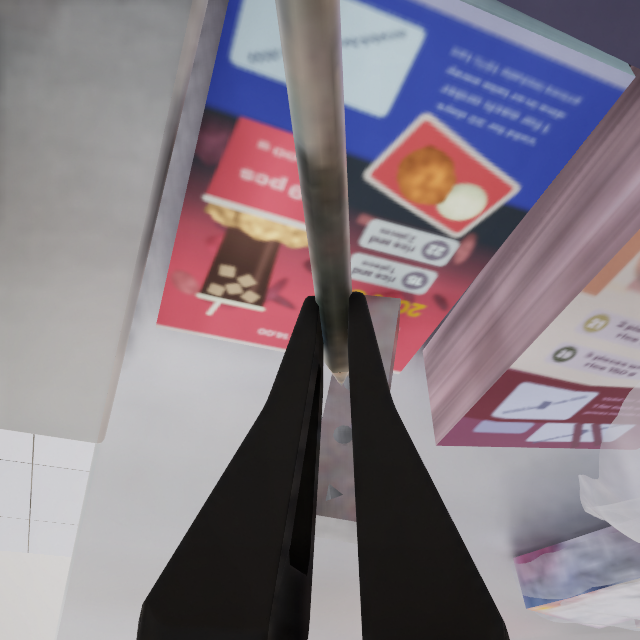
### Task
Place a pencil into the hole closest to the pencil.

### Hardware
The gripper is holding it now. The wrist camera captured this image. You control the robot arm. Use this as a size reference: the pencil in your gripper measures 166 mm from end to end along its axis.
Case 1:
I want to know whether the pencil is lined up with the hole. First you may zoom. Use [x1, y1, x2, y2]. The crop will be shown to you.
[270, 320, 430, 480]
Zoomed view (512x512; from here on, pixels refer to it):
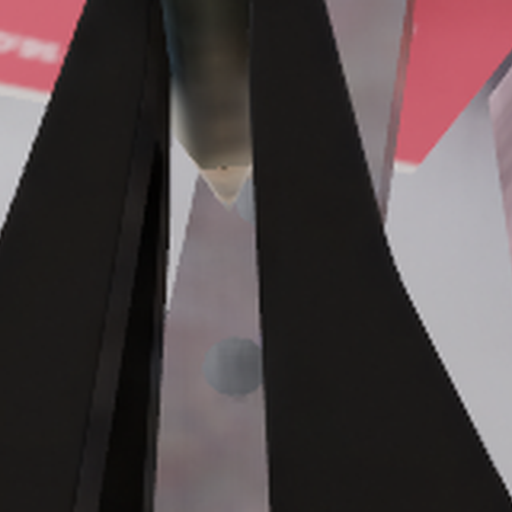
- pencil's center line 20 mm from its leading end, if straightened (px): x=220, y=84
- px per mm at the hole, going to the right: 10.2
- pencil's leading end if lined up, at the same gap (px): x=227, y=265
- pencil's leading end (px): x=229, y=212

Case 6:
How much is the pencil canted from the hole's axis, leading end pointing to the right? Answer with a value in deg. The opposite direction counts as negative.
0
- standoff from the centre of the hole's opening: 19.2 mm
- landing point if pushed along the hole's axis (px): x=236, y=316
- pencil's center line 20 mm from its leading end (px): x=220, y=106

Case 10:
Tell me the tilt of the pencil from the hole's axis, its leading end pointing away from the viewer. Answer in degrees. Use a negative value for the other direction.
6

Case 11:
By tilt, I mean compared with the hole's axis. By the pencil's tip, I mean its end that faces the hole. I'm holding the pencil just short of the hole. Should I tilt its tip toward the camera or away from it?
Toward the camera.

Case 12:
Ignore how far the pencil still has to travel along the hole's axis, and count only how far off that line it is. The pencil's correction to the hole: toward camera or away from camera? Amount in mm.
Toward camera, 5.5 mm.

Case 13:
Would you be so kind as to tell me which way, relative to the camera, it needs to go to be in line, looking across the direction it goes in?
Toward the camera
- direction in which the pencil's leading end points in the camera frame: [0.07, 0.54, 0.84]
